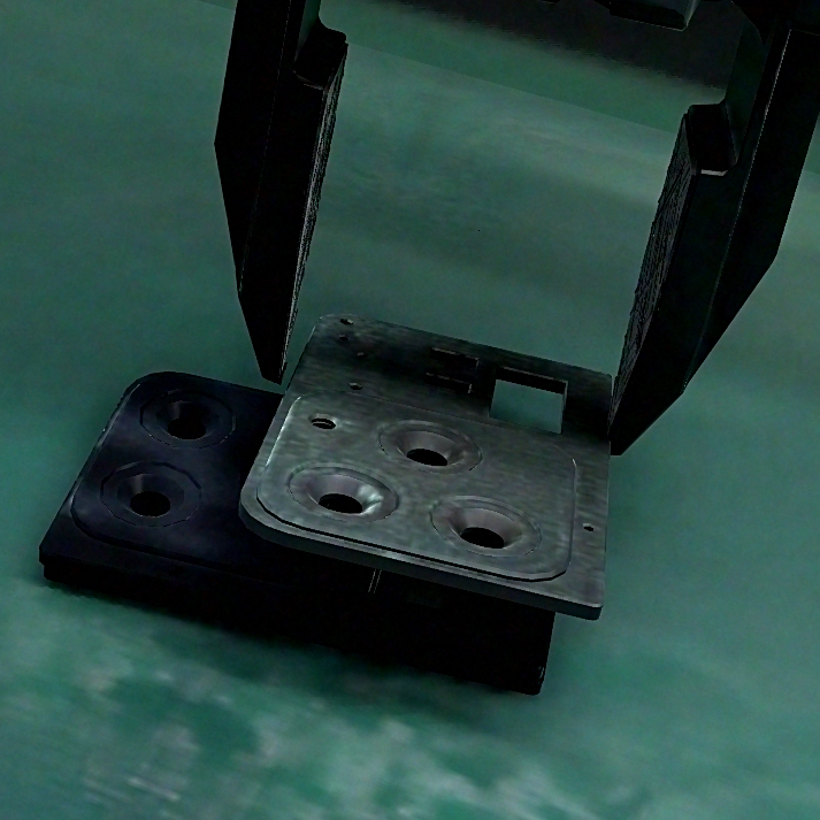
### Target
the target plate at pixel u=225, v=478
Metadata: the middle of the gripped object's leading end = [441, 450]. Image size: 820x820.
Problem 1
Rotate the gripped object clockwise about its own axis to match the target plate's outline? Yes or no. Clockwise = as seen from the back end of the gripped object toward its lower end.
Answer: Yes
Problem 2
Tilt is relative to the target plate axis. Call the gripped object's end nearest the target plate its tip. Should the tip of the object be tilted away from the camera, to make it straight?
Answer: Yes
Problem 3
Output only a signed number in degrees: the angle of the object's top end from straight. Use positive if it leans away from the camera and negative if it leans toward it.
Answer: 10
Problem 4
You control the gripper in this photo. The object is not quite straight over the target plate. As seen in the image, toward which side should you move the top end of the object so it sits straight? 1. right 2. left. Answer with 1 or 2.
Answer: 2
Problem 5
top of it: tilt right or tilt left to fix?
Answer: left
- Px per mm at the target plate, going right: 6.5
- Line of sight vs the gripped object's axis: 63 degrees
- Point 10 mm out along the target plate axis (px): [230, 427]
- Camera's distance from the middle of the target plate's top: 27.3 cm
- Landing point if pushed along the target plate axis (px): [430, 507]
